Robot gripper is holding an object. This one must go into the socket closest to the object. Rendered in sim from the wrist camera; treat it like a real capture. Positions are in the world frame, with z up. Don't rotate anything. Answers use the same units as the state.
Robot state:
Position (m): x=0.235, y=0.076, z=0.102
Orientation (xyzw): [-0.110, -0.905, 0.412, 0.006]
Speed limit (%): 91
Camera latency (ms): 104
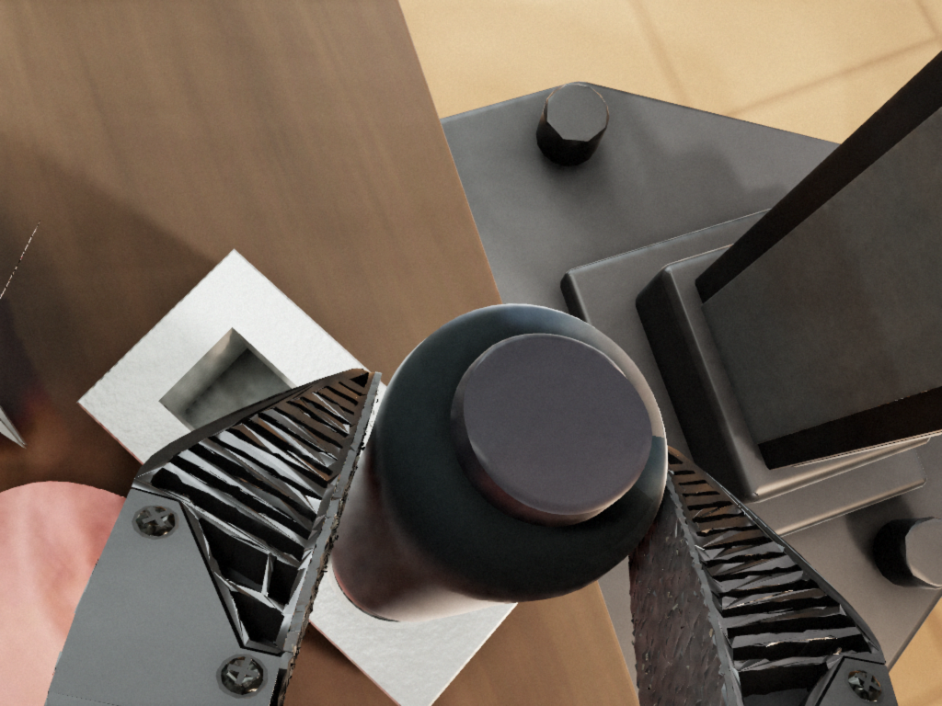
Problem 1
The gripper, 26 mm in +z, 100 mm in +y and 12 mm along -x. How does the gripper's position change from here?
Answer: x=-0.012, y=0.100, z=0.026
